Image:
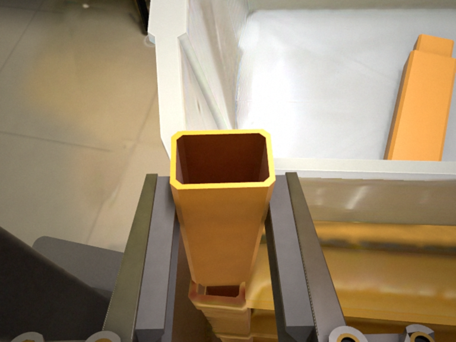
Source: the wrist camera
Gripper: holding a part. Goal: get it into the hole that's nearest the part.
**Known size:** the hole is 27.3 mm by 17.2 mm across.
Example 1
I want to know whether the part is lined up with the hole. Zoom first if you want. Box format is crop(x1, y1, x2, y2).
crop(180, 230, 280, 330)
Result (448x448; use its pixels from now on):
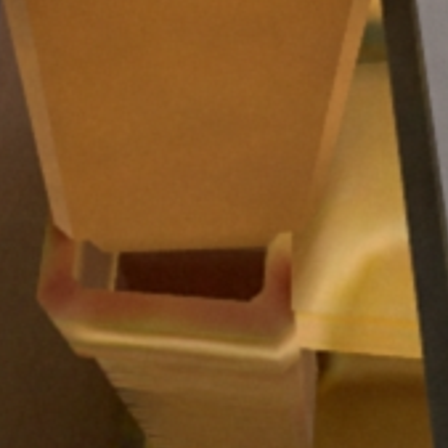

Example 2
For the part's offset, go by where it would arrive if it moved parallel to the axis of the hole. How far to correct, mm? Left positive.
2.1 mm

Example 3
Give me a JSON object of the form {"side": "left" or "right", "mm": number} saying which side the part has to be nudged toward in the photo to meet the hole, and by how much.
{"side": "left", "mm": 2.1}

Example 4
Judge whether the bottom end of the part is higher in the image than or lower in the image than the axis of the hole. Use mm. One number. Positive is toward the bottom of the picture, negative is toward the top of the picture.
-4.3

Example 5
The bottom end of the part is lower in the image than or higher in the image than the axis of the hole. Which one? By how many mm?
4.3 mm higher

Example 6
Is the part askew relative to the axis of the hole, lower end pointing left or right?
Left

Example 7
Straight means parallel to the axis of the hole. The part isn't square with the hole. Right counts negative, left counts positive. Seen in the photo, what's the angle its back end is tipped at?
-5°

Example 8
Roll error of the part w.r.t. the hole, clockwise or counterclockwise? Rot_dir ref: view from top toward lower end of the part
Counterclockwise

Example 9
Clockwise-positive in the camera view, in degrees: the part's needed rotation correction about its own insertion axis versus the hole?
8°
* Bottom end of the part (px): (183, 191)
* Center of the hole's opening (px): (172, 234)
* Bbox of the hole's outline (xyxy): [69, 166, 273, 304]
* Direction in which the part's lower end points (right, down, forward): [-0.02, 0.48, 0.88]
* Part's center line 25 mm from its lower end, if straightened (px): (168, 140)
